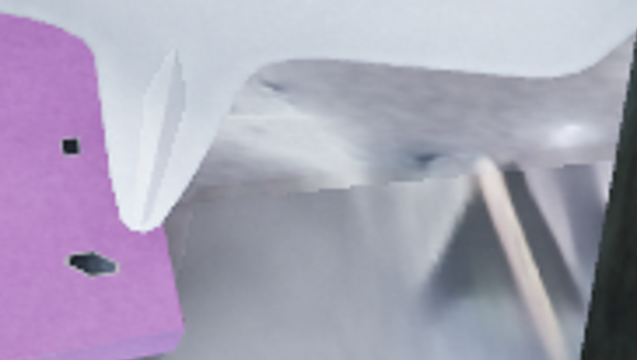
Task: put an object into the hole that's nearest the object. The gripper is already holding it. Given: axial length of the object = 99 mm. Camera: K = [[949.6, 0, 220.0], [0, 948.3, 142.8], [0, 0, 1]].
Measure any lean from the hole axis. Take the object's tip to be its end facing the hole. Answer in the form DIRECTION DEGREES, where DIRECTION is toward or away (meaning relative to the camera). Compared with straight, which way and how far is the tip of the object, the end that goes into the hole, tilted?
away 4.2

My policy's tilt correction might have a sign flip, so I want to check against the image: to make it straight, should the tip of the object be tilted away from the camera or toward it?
The tip should be tilted toward the camera.

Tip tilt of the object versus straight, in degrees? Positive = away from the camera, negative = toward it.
+4.2°

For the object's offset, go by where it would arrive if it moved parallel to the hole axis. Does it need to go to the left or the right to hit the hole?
left

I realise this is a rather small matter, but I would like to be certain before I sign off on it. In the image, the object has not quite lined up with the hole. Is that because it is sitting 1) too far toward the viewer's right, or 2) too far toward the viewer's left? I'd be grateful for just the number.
1
